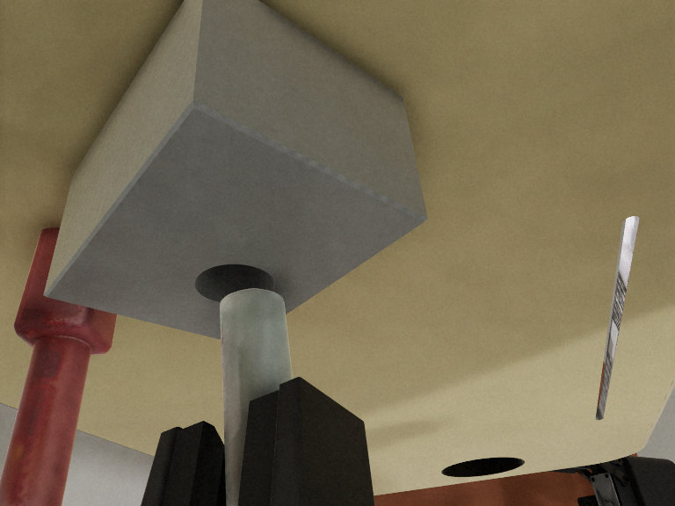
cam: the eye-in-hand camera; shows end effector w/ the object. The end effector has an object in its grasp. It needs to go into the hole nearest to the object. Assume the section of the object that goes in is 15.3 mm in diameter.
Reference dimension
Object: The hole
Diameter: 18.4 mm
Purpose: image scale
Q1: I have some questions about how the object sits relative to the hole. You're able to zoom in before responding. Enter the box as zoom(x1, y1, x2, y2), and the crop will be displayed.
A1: zoom(130, 240, 350, 460)
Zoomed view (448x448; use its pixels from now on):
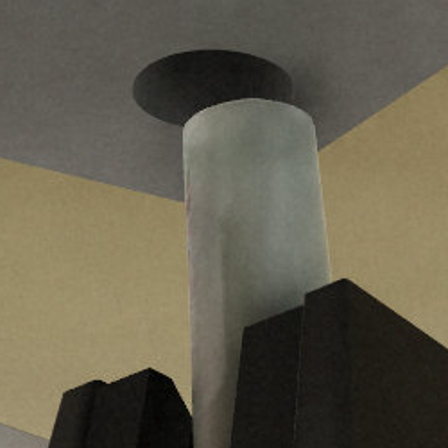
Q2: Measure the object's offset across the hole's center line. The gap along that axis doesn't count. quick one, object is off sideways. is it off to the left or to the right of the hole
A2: to the right
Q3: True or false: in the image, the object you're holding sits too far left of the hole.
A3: False
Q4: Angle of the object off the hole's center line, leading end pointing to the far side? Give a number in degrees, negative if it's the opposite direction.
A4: 0
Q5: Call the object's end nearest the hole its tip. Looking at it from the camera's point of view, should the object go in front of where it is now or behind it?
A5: front
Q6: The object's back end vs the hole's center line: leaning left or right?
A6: right
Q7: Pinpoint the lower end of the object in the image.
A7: (248, 119)
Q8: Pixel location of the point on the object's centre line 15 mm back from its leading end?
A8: (255, 240)
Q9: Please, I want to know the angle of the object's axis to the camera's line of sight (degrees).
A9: 62
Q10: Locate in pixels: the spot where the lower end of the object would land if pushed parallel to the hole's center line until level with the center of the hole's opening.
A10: (248, 100)
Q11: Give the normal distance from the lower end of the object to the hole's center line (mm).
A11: 4.3
